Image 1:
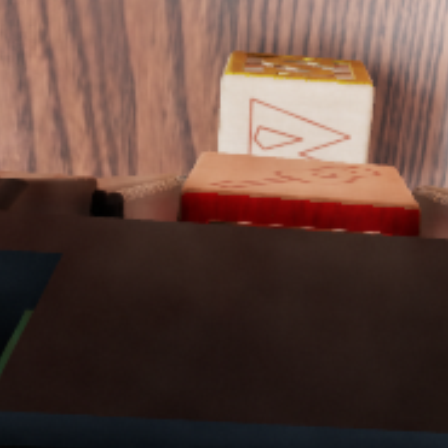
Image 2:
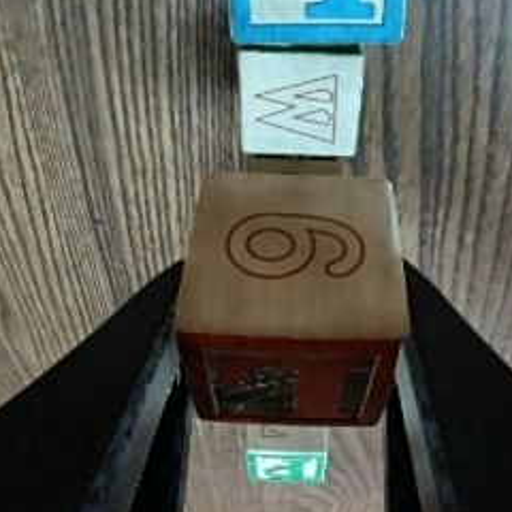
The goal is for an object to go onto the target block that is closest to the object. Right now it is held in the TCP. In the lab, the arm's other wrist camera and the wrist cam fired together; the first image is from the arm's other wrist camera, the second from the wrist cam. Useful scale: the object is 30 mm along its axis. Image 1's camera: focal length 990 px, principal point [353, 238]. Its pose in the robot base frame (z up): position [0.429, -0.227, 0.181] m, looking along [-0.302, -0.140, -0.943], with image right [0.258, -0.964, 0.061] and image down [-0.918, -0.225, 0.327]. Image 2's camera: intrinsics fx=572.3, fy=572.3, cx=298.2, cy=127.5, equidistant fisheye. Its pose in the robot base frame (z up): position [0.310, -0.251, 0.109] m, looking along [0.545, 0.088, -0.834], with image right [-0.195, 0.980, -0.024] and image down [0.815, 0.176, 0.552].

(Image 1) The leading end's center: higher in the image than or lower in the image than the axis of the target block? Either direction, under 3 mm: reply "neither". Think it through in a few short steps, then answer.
Leading end at [292, 252], target block at [293, 153]
Gap along the axis ≈ 48.0 mm
Pushed straight on, it lands at [291, 170]
Its miss has a component of 17.9 px toward the bottom of the picture
Scale that way ≈ 4.86 px/mm
Offset = 17.9 / 4.86 = 3.7 mm
Answer: Lower
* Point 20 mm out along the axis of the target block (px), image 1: [294, 180]
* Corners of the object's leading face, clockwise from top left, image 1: [199, 149], [398, 165], [379, 350], [189, 337]
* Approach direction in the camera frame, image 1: [-0.06, -0.33, 0.94]
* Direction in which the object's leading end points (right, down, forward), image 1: [-0.06, -0.24, 0.97]
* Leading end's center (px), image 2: [294, 234]
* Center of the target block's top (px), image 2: [299, 107]
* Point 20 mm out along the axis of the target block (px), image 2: [297, 155]
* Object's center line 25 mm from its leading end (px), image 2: [290, 361]
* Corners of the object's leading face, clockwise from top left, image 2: [202, 167], [392, 174], [369, 286], [215, 280]
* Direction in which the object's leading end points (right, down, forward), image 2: [0.02, -0.62, 0.78]
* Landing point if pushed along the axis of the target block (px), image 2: [300, 94]
